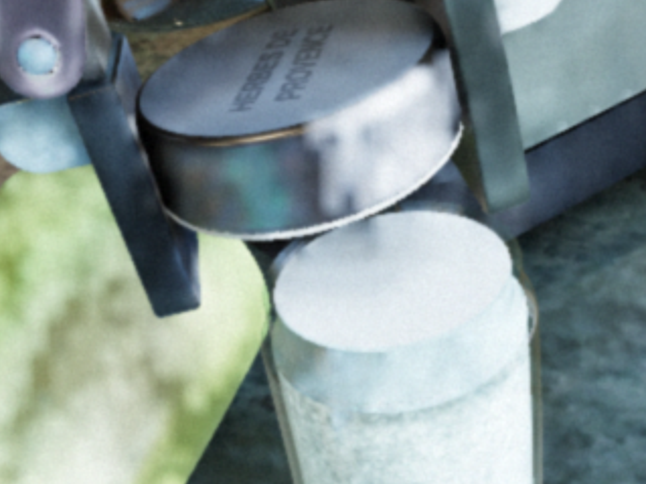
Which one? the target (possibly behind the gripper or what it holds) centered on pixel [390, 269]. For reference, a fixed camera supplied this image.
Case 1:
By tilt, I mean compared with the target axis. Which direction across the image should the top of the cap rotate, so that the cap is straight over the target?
Right
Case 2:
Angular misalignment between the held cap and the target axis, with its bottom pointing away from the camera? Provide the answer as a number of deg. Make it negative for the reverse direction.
0
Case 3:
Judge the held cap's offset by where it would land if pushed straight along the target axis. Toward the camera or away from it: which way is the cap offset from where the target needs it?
Away
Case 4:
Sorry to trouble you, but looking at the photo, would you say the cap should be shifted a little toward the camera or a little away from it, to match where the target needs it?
toward
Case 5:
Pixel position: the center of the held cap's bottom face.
(309, 149)
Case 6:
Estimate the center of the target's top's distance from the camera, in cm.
14.5 cm
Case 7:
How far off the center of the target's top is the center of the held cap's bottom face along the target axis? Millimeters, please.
22 mm
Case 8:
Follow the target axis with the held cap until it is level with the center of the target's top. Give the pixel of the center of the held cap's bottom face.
(334, 275)
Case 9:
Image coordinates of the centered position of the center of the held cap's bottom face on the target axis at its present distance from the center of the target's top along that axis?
(369, 141)
